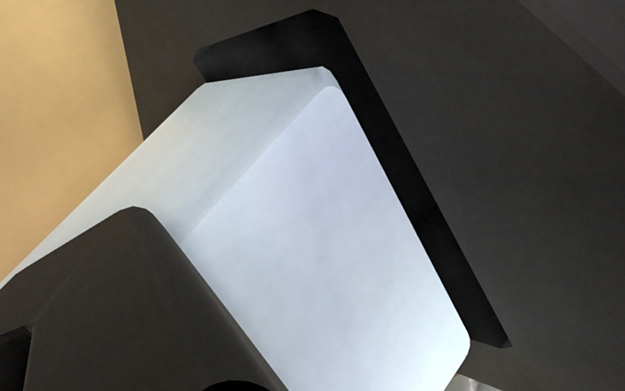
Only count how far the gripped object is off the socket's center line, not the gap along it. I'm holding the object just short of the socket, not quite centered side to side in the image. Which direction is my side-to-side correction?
Leftward.
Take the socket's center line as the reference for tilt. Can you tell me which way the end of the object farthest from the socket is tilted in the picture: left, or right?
Right
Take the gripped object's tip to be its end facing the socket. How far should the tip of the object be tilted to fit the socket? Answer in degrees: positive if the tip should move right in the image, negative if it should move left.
+2°
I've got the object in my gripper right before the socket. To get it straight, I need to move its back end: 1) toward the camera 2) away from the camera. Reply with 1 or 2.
2
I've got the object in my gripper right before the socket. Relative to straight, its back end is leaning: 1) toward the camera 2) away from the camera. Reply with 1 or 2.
1
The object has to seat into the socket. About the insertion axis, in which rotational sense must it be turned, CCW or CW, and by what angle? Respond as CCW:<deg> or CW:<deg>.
CCW:4
